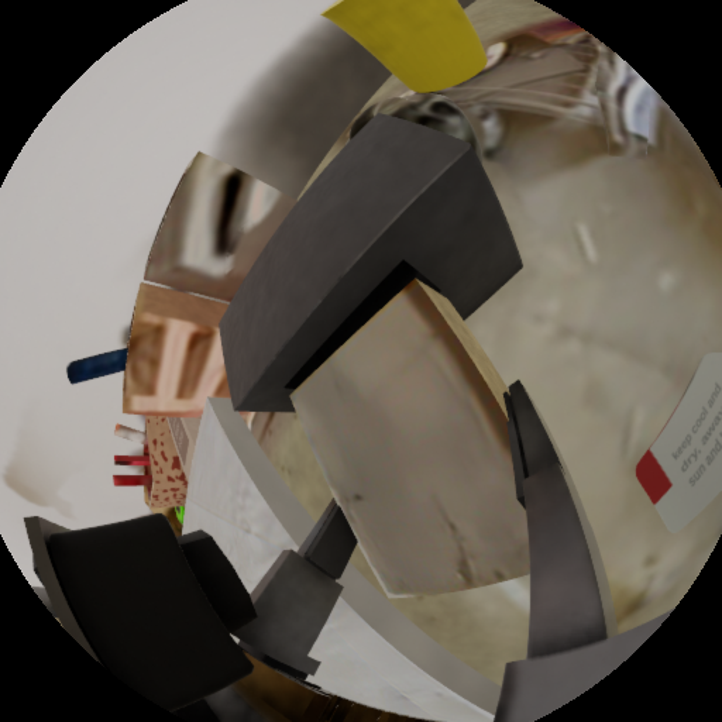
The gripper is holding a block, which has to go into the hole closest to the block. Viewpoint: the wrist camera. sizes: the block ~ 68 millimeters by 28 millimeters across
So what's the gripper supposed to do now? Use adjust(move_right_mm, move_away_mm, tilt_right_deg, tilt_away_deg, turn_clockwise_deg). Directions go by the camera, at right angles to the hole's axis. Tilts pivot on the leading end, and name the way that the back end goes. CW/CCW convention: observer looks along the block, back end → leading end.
adjust(-0.2, -0.4, 0, -7, 2)

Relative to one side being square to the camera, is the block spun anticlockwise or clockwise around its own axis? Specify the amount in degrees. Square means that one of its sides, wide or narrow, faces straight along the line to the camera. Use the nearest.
anticlockwise, 30°

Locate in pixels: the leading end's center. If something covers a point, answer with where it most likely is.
[365, 348]

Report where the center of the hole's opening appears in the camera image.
[360, 340]

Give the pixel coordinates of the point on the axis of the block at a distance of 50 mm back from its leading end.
[430, 469]

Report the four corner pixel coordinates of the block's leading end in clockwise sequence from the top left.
[289, 395], [415, 278], [447, 299], [335, 391]

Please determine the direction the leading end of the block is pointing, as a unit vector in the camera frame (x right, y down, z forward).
[-0.43, -0.83, 0.36]

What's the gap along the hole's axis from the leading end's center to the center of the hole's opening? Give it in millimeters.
4.4 mm

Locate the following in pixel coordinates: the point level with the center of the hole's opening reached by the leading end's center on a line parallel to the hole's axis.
[360, 340]

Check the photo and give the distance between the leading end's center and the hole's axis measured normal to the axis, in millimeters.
0.4 mm
